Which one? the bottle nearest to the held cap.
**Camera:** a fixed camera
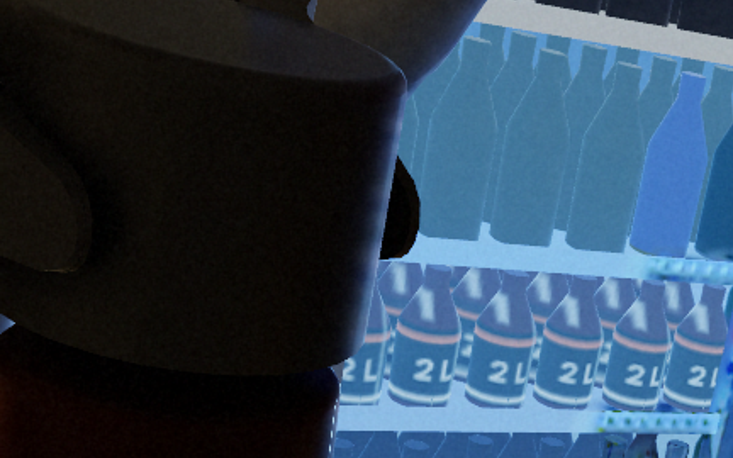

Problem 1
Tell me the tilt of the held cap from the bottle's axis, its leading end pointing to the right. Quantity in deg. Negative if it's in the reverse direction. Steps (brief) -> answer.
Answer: Leading end at (179, 304)
20 mm back along its center line: (208, 75)
If it were straight, that would be at (201, 73)
The difference has a component of 6.9 px to the right
At about 13.41 px/mm, that's 6.9 / 13.41 = 0.5 mm
Its upper end leans asin(0.5 / 20) = 1° that way, so its leading end points to the left
So: -1
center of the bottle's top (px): (174, 359)
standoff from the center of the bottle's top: 4.8 mm
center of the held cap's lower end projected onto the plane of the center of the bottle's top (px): (174, 356)
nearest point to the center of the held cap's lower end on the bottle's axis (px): (179, 307)
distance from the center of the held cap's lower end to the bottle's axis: 0.7 mm
